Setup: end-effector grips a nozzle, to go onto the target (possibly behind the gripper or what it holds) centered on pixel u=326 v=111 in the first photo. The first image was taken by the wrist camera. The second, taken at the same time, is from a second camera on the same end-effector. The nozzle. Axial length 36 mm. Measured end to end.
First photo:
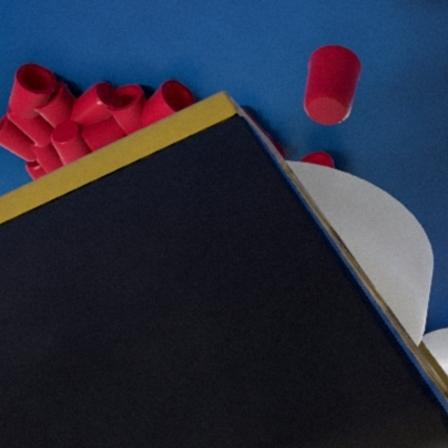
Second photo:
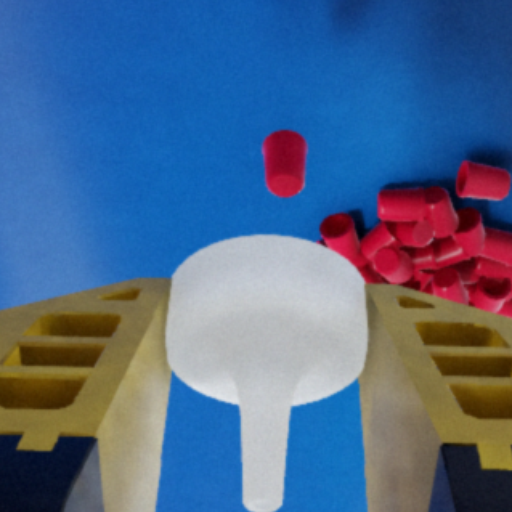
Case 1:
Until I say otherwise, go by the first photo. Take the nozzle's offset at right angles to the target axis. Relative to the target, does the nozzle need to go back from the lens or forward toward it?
Back from the lens, 4.4 mm.
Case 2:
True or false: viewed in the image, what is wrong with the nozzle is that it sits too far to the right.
True
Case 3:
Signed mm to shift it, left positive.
0.9 mm
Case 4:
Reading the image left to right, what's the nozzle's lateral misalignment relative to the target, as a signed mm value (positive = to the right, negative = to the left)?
+0.9 mm
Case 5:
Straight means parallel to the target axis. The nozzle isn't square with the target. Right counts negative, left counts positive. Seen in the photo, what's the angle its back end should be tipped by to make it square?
-3°
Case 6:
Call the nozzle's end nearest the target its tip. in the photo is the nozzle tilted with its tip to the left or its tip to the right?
right
